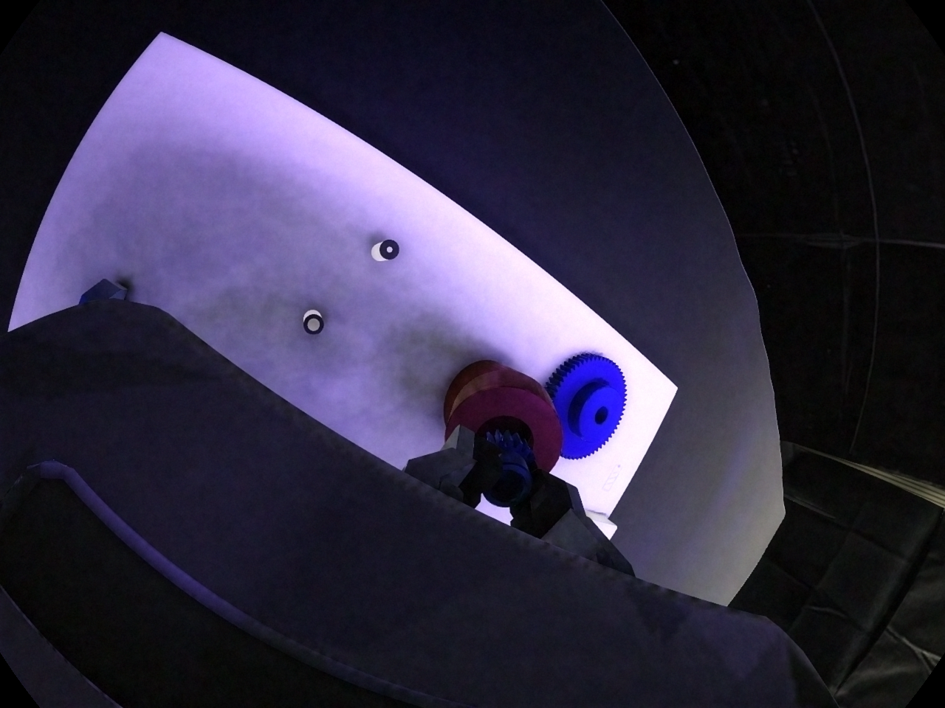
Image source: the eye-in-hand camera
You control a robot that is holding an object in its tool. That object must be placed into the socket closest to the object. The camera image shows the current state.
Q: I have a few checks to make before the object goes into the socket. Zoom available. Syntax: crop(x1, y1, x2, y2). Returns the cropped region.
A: crop(420, 360, 580, 520)
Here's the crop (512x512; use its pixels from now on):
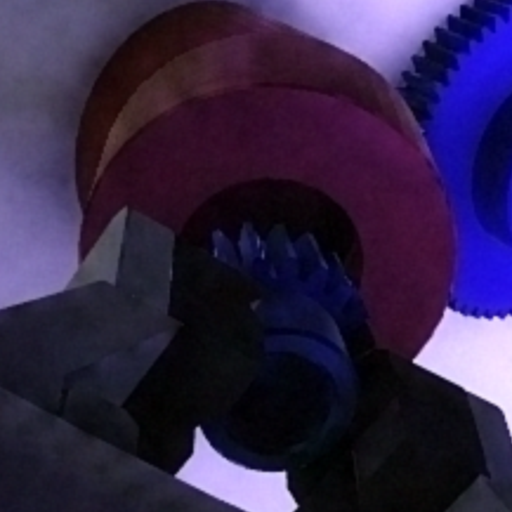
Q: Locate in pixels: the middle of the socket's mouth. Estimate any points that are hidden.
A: [268, 266]
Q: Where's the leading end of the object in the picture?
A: [255, 317]
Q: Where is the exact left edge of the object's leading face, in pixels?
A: [153, 324]
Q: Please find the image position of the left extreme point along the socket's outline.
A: [173, 269]
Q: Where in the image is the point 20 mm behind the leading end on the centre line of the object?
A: [278, 401]
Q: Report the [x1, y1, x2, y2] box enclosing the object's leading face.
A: [154, 222, 355, 406]
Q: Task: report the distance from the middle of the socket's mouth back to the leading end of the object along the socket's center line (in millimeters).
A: 20 mm
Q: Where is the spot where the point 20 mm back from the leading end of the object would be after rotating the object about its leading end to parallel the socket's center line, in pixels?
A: [257, 415]
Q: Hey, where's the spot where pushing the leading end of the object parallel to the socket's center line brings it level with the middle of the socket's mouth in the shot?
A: [254, 241]
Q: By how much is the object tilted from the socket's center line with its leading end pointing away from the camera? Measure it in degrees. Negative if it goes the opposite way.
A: 4.1
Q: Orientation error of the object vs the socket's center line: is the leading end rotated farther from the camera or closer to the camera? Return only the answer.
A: Farther
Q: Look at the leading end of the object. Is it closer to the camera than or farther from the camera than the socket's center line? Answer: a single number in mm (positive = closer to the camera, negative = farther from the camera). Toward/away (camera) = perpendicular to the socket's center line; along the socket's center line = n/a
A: 3
